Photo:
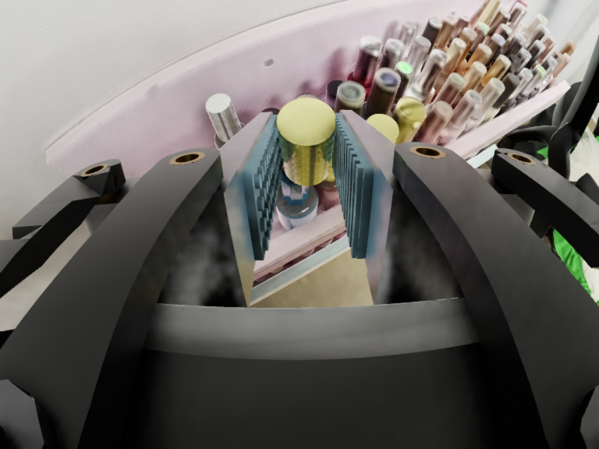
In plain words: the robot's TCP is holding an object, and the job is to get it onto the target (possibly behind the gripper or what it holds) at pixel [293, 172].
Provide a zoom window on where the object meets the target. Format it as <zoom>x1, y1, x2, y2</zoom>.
<zoom>220, 80, 380, 240</zoom>
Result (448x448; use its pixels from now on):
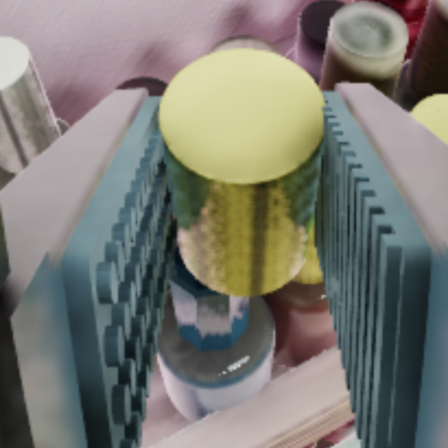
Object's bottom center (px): (244, 236)
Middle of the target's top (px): (207, 258)
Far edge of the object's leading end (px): (241, 179)
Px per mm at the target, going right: 5.4
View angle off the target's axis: 25.1°
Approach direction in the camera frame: [0.02, 0.26, 0.97]
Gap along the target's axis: 22.2 mm
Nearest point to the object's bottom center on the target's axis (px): (202, 200)
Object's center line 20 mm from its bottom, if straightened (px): (245, 171)
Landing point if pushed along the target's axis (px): (243, 290)

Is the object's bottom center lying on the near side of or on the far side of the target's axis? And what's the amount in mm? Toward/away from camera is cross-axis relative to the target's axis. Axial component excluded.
6.8 mm to the near side

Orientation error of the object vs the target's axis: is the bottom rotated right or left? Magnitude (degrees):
0.8° right

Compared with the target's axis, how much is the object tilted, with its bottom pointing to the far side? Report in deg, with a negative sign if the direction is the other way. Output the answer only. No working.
0.6

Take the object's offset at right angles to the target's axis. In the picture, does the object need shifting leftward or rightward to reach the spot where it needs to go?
It needs shifting leftward.

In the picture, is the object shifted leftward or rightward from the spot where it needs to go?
It's shifted rightward.
